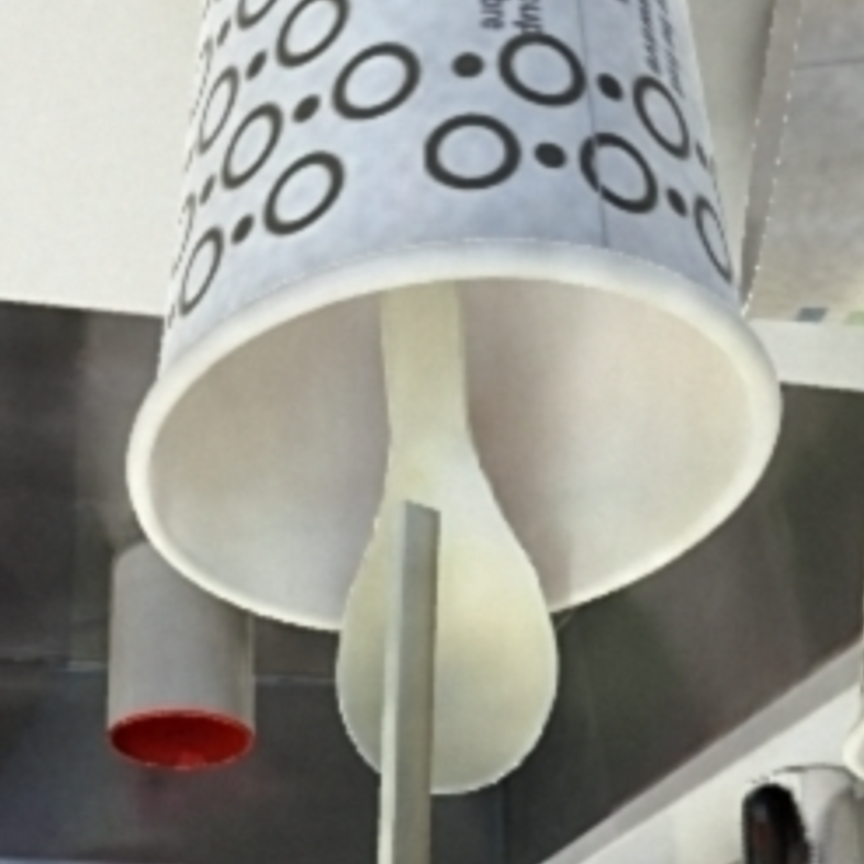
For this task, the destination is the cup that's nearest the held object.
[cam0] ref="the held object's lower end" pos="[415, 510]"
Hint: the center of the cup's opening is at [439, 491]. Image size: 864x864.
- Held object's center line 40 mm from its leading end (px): [414, 781]
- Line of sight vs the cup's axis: 59.1°
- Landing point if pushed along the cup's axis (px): [415, 495]
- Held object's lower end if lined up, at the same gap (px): [439, 507]
